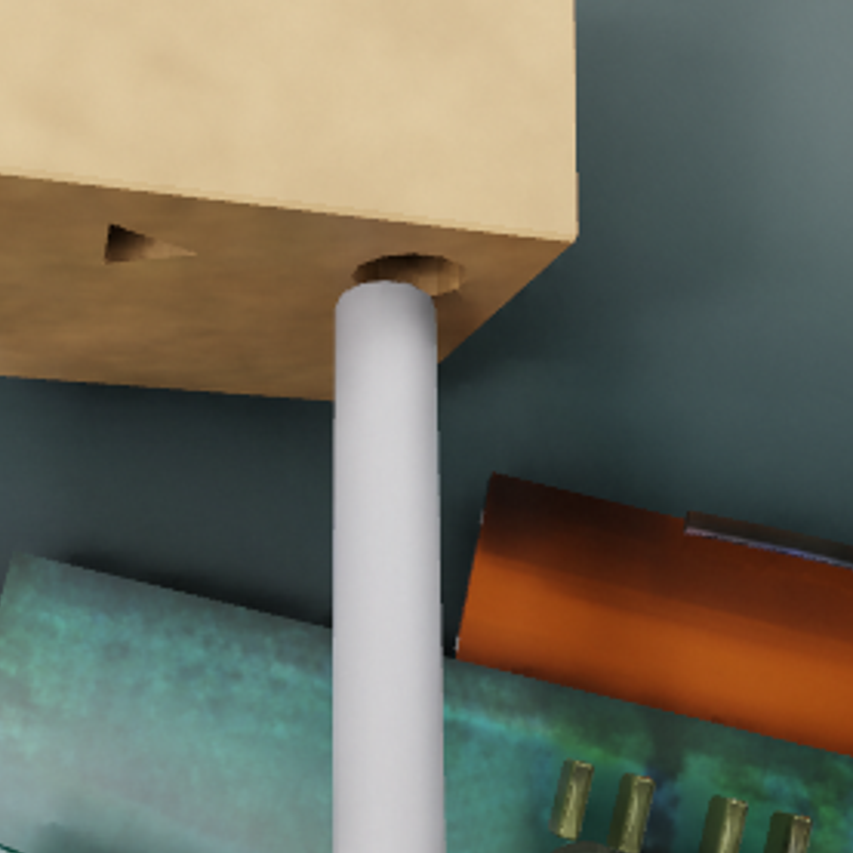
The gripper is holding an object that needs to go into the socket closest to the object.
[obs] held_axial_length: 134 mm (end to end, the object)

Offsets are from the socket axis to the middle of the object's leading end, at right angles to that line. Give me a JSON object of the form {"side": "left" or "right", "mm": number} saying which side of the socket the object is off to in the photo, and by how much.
{"side": "left", "mm": 2.5}
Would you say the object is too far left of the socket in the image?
Yes
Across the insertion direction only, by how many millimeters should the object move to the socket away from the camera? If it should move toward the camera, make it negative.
-1.8 mm
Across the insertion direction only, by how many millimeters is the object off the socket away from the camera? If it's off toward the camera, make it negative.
+1.8 mm
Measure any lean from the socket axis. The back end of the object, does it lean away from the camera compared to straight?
No
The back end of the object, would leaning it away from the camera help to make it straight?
Yes
